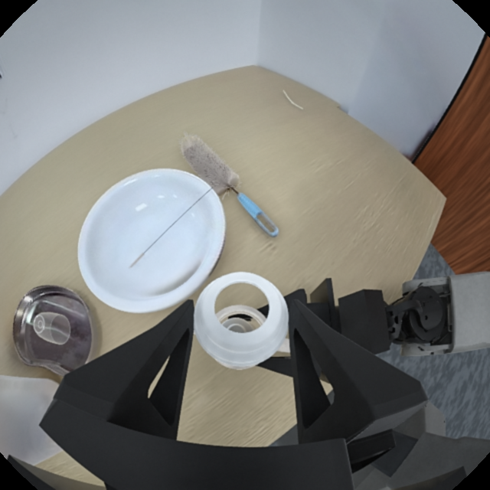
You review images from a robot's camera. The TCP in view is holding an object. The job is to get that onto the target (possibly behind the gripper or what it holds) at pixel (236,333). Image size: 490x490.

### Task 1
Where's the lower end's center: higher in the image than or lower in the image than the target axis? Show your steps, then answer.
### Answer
Lower end at [241, 319], target at [236, 333]
Gap along the axis ≈ 10.2 mm
Pushed straight on, it lands at [240, 321]
Its miss has a component of 11.6 px toward the top of the picture
Scale that way ≈ 1.66 px/mm
Offset = 11.6 / 1.66 = 7.0 mm
Answer: higher

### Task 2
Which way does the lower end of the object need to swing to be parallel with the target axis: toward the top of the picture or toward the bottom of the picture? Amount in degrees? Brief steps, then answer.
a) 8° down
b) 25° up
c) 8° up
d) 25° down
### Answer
Lower end at [241, 319]
20 mm back along its center line: [241, 308]
If it were straight, that would be at [242, 314]
The difference has a component of 6.2 px toward the top of the picture
At about 2.12 px/mm, that's 6.2 / 2.12 = 2.9 mm
Its top leans asin(2.9 / 20) = 8° that way, so its lower end points toward the bottom of the picture
Answer: c

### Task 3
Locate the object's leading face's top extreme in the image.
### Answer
[241, 277]

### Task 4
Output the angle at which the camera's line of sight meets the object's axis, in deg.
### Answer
15

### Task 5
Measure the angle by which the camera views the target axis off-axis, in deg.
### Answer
3

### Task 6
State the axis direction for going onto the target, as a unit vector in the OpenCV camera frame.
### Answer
[-0.04, 0.44, 0.90]

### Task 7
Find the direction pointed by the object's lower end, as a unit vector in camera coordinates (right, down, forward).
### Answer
[-0.04, 0.57, 0.82]

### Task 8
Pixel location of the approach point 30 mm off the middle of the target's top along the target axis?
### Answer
[236, 329]
